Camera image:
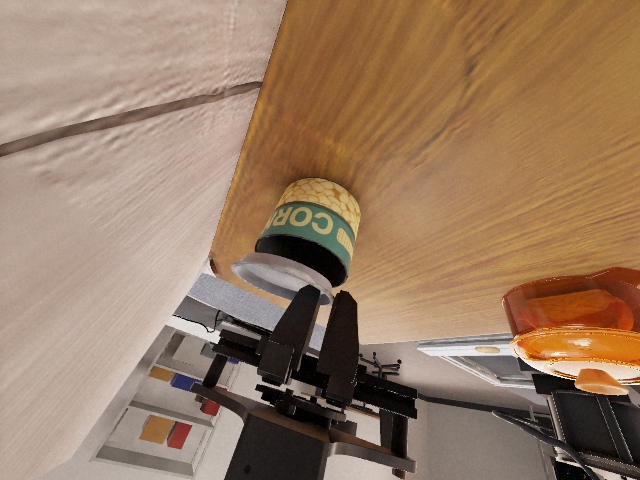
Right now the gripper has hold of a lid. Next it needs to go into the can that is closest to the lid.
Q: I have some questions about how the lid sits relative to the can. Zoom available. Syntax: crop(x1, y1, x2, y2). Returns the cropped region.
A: crop(210, 170, 390, 350)
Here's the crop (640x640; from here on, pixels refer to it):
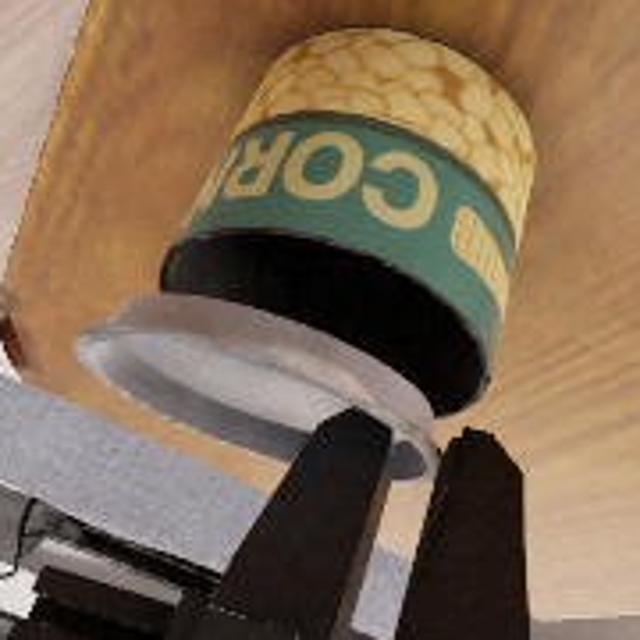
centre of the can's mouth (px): (321, 340)
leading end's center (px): (275, 374)
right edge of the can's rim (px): (473, 397)
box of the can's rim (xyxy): [165, 231, 482, 421]
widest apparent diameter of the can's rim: 334 px
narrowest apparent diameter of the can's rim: 161 px
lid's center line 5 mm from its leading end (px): (265, 400)
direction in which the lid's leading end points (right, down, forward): [0.28, -0.84, 0.46]
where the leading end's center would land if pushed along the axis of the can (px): (293, 328)
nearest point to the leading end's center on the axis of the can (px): (303, 386)

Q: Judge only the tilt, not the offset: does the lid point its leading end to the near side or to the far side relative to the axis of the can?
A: near side

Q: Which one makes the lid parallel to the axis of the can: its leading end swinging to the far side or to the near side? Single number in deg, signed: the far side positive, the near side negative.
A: 9

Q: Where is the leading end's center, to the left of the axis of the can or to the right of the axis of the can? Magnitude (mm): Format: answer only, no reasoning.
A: 5.6 mm left

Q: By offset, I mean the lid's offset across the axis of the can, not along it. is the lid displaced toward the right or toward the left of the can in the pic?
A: toward the left

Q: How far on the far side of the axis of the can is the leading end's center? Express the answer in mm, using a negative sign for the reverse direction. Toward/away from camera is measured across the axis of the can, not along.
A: -0.7
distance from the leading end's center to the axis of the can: 5.6 mm
